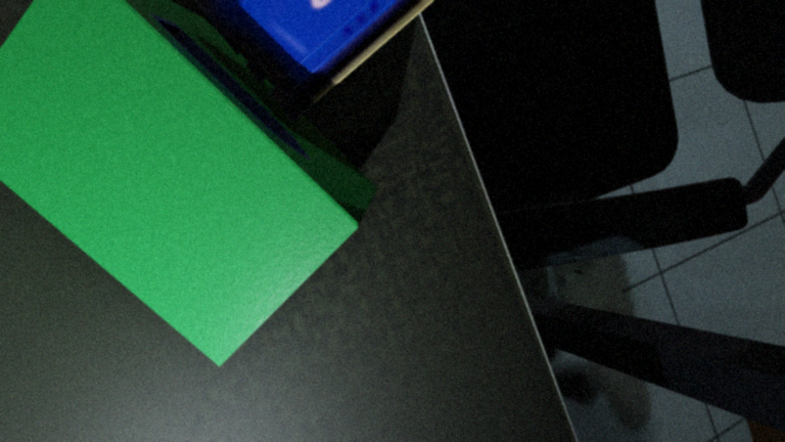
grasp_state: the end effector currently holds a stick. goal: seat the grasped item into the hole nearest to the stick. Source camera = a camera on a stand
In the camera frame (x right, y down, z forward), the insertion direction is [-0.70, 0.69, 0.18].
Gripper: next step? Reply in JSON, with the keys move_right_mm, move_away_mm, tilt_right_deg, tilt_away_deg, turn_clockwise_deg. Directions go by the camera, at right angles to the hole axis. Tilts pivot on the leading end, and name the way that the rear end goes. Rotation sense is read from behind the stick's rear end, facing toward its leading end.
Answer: {"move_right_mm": 2.5, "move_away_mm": -9.8, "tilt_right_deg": -7, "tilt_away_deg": 1, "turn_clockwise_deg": 0}
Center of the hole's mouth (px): (238, 90)
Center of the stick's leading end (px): (244, 63)
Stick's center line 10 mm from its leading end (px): (278, 32)
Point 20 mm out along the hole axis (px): (302, 15)
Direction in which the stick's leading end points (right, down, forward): [-0.78, 0.61, 0.15]
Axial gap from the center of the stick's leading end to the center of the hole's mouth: 4 mm
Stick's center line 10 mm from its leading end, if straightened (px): (273, 28)
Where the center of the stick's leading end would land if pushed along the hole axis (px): (234, 75)
